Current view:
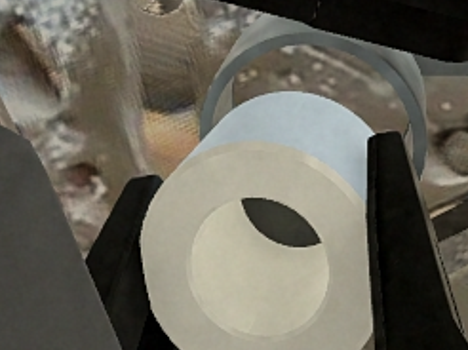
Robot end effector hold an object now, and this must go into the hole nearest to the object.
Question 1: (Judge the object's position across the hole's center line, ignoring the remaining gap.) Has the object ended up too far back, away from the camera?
Yes

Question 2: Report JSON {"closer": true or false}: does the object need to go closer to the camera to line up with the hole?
{"closer": true}

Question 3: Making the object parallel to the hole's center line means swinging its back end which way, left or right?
Right

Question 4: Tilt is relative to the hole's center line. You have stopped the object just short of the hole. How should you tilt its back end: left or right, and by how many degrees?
Right, 4°

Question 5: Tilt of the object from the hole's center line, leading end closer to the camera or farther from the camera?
Farther

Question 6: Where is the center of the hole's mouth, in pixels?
[310, 142]

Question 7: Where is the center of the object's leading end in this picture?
[295, 189]

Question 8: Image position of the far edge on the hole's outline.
[287, 232]

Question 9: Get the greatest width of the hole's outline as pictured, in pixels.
204 px

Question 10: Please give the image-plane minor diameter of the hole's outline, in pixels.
188 px

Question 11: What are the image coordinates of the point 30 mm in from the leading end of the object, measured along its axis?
[260, 262]

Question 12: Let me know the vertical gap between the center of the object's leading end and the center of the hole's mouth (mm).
4 mm

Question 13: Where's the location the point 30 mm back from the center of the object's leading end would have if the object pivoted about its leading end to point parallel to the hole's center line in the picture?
[270, 288]

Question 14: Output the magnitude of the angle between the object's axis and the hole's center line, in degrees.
8 degrees
